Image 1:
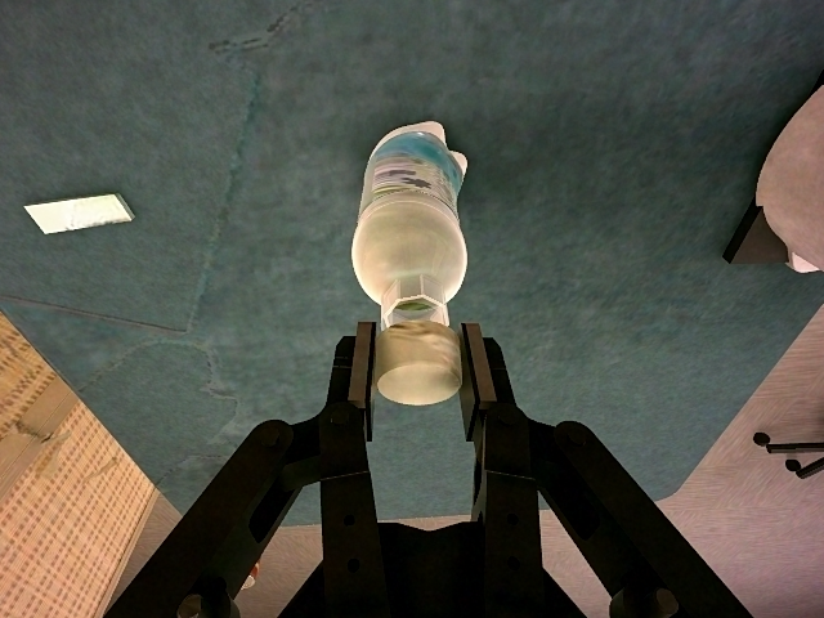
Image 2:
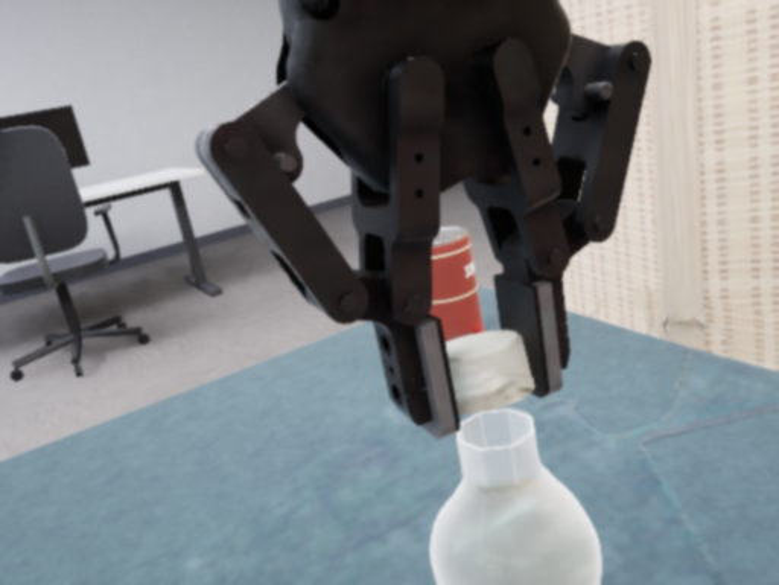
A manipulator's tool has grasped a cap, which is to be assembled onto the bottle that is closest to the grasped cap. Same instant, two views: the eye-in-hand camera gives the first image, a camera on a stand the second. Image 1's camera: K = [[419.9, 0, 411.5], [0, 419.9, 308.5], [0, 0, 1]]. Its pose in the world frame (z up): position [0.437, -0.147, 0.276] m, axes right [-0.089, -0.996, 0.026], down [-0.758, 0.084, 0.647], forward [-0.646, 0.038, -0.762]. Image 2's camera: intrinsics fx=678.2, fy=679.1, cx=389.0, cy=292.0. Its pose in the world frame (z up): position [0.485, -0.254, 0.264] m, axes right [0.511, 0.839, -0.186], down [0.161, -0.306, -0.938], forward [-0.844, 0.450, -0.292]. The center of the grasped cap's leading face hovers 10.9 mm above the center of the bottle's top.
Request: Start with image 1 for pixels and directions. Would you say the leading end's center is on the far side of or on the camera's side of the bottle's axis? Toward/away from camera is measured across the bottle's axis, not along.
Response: Far side
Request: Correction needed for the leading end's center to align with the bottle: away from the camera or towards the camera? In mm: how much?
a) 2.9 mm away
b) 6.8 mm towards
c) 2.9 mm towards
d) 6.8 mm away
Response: c
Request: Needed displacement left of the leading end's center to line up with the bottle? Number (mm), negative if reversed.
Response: -0.1
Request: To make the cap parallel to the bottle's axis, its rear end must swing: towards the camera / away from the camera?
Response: Towards
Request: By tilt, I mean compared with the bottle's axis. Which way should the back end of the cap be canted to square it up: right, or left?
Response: It should be canted right.
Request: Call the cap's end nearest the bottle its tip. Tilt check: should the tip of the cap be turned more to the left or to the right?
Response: left
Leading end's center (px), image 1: (417, 345)
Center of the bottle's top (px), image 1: (416, 320)
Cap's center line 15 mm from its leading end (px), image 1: (418, 381)
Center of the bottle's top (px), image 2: (495, 429)
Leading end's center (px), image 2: (484, 395)
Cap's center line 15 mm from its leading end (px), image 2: (473, 349)
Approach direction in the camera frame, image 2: [0.19, 0.94, 0.29]
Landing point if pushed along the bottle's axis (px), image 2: (489, 425)
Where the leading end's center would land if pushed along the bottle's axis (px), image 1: (416, 326)
